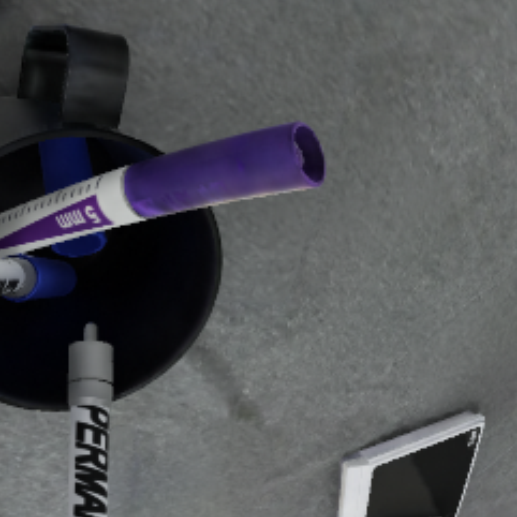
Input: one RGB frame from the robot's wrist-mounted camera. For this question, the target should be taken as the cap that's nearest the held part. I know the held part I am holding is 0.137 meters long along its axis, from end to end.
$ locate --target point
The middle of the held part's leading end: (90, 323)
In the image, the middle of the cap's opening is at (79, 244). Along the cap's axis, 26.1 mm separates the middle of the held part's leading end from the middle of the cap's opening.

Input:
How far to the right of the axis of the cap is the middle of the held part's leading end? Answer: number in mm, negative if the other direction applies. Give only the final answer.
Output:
+0.2

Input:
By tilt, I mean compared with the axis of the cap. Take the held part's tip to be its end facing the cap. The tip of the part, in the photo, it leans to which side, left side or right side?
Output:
right

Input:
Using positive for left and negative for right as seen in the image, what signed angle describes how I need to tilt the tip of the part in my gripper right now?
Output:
7°
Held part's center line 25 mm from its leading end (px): (90, 403)
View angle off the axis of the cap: 62 deg
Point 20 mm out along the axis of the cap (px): (87, 302)
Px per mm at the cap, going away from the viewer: 1.5
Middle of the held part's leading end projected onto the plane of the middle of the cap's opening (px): (80, 246)
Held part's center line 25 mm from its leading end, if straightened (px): (101, 403)
